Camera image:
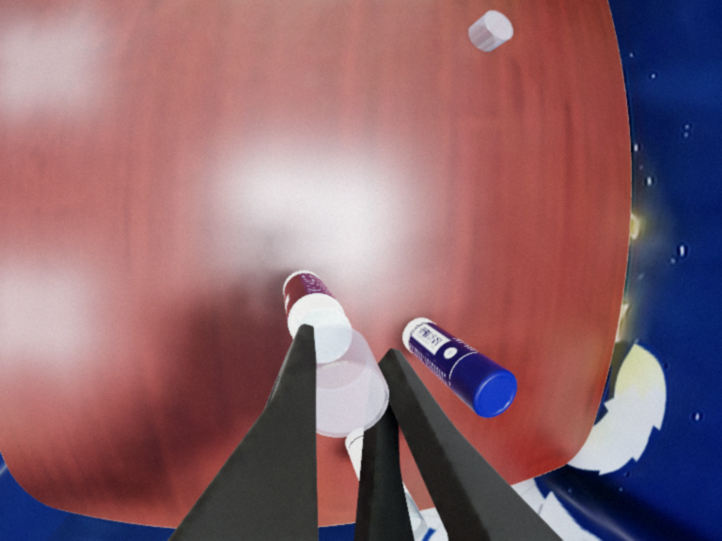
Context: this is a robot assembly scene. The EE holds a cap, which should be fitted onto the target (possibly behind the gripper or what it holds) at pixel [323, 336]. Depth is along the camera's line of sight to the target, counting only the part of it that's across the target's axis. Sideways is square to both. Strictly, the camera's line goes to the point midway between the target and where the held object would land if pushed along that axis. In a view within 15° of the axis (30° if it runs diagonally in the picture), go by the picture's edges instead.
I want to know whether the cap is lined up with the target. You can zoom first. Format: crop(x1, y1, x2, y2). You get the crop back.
crop(240, 250, 420, 430)
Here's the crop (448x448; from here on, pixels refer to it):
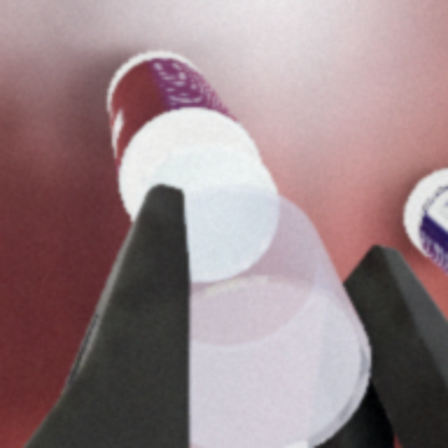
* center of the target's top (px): [207, 214]
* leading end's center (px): [229, 271]
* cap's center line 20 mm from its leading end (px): [251, 356]
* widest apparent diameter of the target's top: 149 px
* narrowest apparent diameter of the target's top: 138 px
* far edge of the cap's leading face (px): [263, 344]
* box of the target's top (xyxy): [131, 141, 280, 283]
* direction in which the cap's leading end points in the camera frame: [-0.19, -0.25, 0.95]
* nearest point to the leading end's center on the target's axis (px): [227, 260]
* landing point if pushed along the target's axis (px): [209, 224]
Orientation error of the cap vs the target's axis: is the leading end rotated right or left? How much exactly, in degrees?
right, 5°
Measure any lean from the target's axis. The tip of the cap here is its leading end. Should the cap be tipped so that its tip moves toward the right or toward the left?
Its tip should move toward the left.
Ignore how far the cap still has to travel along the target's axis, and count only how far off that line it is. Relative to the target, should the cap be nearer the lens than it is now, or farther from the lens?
Nearer
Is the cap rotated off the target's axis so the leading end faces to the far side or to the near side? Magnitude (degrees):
near side, 5°
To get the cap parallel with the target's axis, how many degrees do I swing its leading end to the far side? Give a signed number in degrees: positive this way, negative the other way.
5
